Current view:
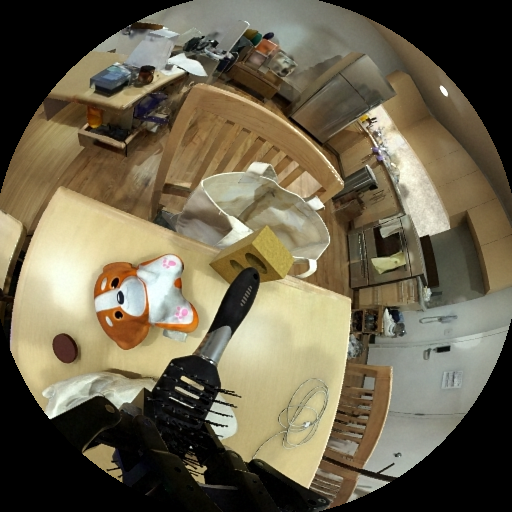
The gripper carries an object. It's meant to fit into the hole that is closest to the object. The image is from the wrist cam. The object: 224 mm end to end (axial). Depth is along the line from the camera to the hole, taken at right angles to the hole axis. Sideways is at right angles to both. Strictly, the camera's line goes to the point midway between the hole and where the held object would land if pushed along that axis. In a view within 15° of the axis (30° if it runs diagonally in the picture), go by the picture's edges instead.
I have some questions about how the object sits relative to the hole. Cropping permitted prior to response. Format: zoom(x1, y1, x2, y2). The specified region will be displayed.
zoom(150, 210, 290, 350)
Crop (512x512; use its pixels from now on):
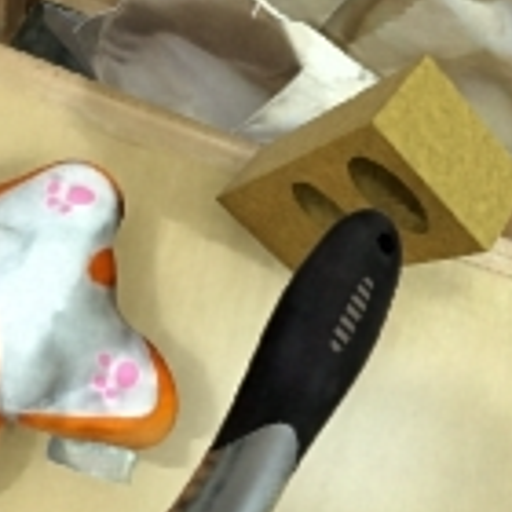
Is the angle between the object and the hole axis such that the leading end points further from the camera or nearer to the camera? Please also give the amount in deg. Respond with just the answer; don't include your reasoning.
13 degrees further
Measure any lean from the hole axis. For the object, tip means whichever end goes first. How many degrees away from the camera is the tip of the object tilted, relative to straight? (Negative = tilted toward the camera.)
13°
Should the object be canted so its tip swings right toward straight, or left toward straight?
Right
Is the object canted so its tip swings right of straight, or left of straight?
Left
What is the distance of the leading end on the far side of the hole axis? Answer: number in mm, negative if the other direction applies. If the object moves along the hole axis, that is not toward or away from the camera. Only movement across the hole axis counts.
-2.9
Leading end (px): (385, 218)
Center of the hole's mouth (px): (388, 196)
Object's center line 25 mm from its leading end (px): (354, 277)
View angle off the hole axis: 59 degrees
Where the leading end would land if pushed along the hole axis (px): (399, 198)
